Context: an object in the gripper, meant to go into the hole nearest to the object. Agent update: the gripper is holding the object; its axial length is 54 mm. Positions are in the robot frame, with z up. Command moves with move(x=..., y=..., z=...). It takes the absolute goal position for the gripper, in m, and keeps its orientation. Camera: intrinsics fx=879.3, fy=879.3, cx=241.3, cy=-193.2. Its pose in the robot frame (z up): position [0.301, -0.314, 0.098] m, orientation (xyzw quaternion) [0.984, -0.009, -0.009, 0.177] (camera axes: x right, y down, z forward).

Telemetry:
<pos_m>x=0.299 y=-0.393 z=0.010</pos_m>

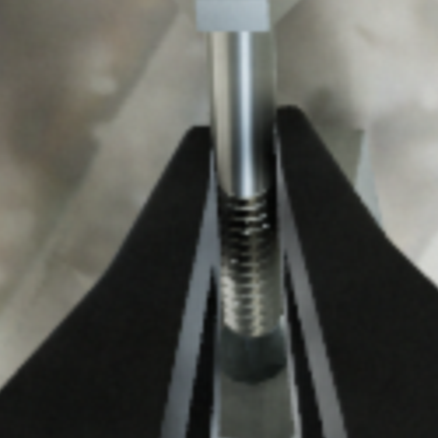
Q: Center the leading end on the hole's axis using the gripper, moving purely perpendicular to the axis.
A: move(x=0.299, y=-0.393, z=0.012)

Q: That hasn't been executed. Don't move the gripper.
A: move(x=0.299, y=-0.393, z=0.010)
